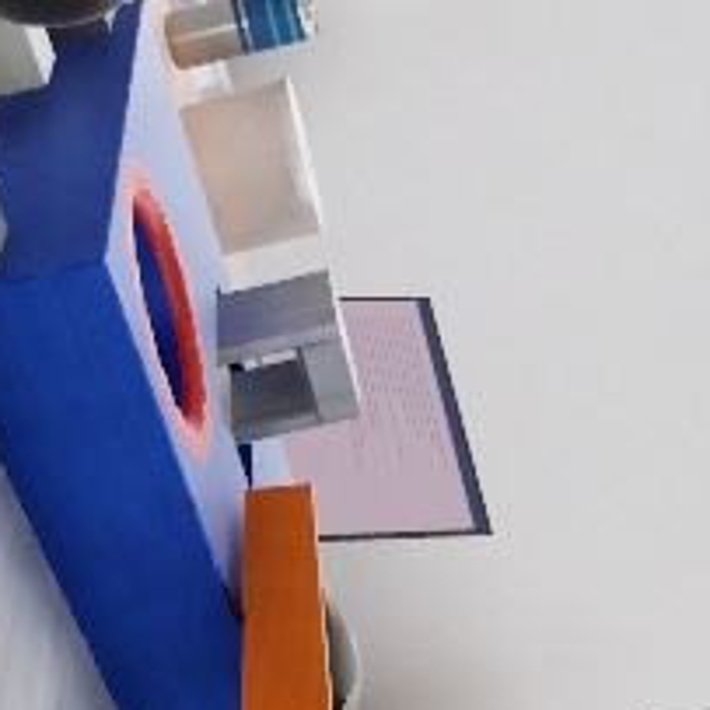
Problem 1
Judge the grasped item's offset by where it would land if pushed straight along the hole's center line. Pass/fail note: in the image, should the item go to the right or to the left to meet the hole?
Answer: To the left

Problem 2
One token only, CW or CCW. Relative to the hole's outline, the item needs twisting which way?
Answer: CCW
